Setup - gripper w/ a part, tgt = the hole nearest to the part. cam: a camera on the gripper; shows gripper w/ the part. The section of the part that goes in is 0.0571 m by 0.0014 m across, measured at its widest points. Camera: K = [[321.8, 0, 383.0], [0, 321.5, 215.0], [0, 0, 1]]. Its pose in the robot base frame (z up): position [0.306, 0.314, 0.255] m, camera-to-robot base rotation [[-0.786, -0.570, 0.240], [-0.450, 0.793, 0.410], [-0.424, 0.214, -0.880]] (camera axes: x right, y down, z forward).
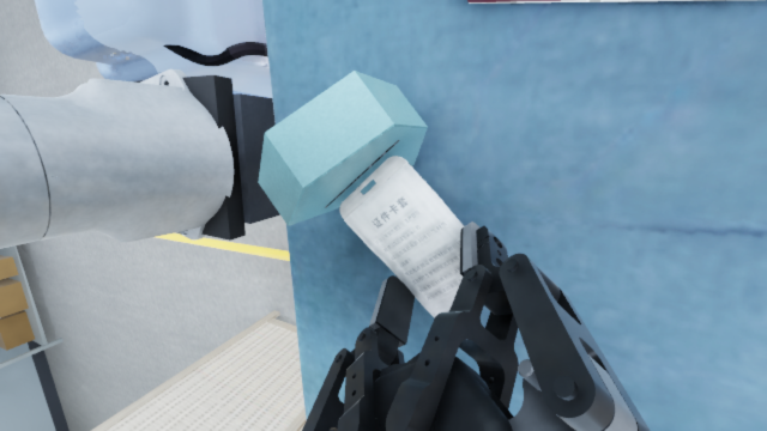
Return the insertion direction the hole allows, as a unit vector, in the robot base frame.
[0.94, -0.35, 0.00]
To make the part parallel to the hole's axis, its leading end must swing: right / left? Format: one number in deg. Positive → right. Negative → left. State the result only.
7
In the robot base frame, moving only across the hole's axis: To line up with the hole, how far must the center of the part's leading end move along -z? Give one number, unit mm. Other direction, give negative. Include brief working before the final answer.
Move right ≈ 0.0 mm, along [-0.31, -0.83, -0.46]
Move farther from the camera ≈ 0.2 mm, along [0.16, 0.43, -0.89]
z: 0.0 × -0.46 + 0.2 × -0.89 = -0.2 mm
So: 0.2
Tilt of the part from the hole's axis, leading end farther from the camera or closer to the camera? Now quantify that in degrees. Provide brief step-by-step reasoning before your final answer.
If it were straight, the part would be seen about 78° from end-on
It's seen about 87° from end-on
Its back end leans 87 - 78 = 9° farther from the camera, so its leading end points closer to the camera
So: closer, 9°
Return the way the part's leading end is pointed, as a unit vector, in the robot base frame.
[0.93, -0.31, 0.18]
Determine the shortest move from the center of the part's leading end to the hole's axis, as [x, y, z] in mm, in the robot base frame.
[0.0, 0.1, -0.2]
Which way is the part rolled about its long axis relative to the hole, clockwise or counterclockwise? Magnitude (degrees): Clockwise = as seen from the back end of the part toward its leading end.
counterclockwise, 4°
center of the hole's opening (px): (359, 176)
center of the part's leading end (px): (362, 181)
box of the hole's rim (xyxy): [328, 143, 395, 205]
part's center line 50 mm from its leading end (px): (421, 245)
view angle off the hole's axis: 77°
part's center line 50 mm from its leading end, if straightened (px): (414, 253)
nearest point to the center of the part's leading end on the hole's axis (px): (362, 182)
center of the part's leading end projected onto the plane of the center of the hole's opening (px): (359, 176)
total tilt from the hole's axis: 11°
